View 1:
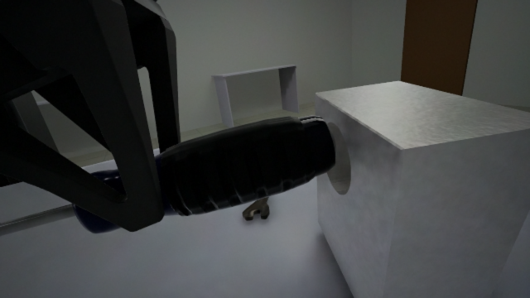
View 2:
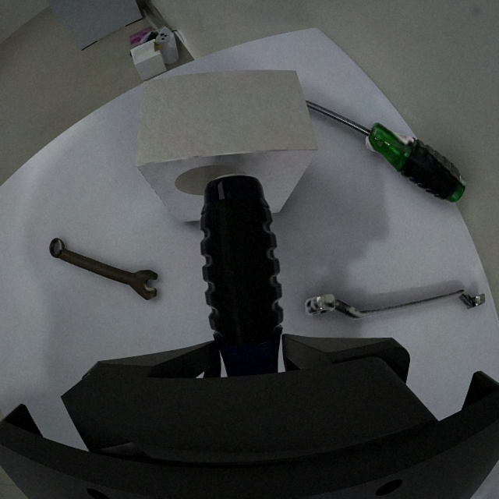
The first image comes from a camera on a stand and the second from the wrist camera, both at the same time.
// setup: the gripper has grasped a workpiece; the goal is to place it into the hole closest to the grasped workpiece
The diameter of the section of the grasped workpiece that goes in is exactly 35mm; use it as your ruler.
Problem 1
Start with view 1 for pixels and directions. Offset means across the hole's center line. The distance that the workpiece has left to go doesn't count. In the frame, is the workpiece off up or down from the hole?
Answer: up
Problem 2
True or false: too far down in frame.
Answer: False
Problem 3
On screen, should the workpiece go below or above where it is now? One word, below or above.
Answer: below
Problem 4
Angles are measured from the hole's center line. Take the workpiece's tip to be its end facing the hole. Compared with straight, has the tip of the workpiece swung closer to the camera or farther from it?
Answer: closer
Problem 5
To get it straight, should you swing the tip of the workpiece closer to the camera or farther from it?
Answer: farther
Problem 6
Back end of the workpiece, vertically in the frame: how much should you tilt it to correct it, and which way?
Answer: 6°, up
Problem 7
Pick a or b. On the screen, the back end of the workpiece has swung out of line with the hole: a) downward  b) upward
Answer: a
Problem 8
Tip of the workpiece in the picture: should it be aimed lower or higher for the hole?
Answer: lower
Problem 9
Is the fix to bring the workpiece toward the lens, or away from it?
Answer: Away from the lens, 16.7 mm.
